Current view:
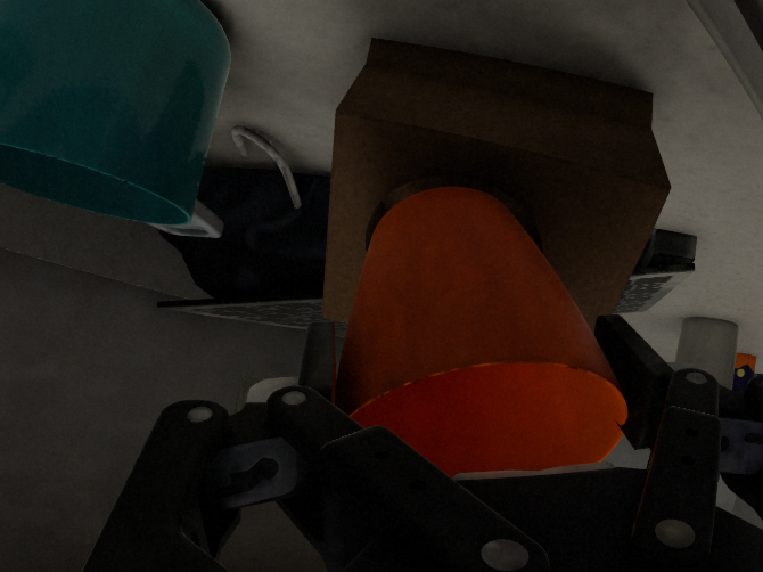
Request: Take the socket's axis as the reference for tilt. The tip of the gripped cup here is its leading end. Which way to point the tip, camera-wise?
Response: Away from the camera.
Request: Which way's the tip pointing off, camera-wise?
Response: Toward the camera.
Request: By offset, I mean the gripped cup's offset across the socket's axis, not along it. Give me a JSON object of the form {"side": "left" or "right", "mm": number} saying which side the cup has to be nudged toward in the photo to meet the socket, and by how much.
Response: {"side": "right", "mm": 3.4}
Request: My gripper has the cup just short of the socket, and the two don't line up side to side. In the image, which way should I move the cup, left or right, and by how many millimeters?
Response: Right, 3.4 mm
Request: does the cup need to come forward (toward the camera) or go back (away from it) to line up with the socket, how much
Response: back, 8.6 mm
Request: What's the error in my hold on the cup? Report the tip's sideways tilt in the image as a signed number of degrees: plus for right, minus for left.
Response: -16°
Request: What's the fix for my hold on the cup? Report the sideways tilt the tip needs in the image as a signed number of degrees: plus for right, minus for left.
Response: 16°
